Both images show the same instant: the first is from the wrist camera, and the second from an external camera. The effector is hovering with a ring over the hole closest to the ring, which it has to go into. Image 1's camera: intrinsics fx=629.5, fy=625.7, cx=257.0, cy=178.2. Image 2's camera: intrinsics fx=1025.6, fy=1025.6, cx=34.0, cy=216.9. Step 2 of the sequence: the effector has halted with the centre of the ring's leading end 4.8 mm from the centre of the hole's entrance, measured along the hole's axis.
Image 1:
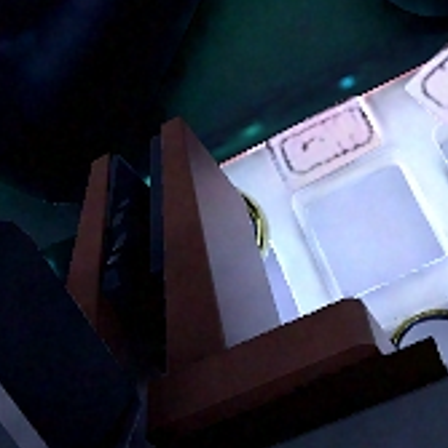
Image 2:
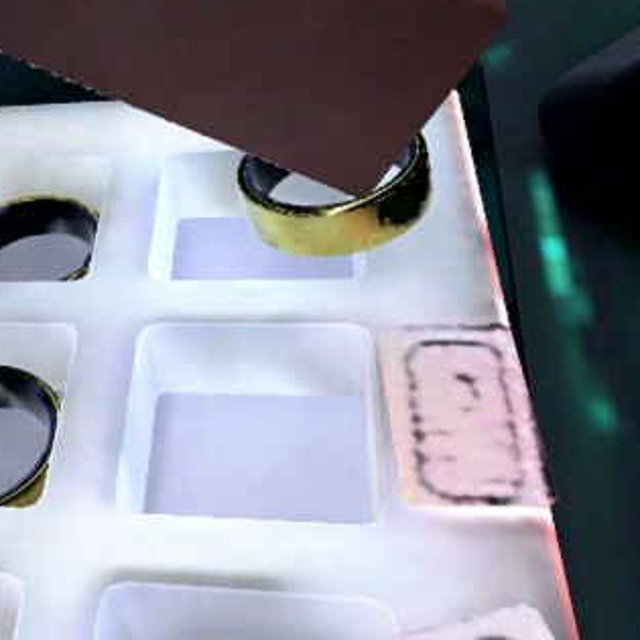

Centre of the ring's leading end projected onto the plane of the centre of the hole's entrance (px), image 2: [337, 229]
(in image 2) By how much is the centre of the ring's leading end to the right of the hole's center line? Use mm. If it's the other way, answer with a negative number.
+11
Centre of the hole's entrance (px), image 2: [256, 210]
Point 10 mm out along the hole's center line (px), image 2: [252, 152]
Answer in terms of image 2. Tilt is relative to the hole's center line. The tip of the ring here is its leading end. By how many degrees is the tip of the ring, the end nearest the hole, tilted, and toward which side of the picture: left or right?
9° to the right
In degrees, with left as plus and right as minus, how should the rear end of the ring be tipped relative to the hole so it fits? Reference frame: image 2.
-9°
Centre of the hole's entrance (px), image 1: [227, 288]
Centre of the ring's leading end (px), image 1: [222, 235]
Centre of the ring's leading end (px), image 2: [337, 202]
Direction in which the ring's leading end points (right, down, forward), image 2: [0.32, 0.79, 0.53]
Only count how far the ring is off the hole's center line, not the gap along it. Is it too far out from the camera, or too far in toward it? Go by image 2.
Too far in toward the camera, 5 mm.
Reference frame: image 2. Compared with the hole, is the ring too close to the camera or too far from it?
Too close
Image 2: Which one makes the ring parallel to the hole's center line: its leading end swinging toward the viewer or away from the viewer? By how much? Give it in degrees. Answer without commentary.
Away, 4°
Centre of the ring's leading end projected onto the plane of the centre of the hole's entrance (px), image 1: [228, 239]
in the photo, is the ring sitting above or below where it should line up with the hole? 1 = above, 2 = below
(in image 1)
1
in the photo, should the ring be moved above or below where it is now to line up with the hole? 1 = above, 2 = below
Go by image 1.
2
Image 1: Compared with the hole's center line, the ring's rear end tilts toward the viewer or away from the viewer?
Toward
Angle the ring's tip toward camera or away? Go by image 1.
toward
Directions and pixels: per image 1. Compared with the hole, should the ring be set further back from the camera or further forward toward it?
Further forward
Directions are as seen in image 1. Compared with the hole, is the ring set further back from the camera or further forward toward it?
Further back
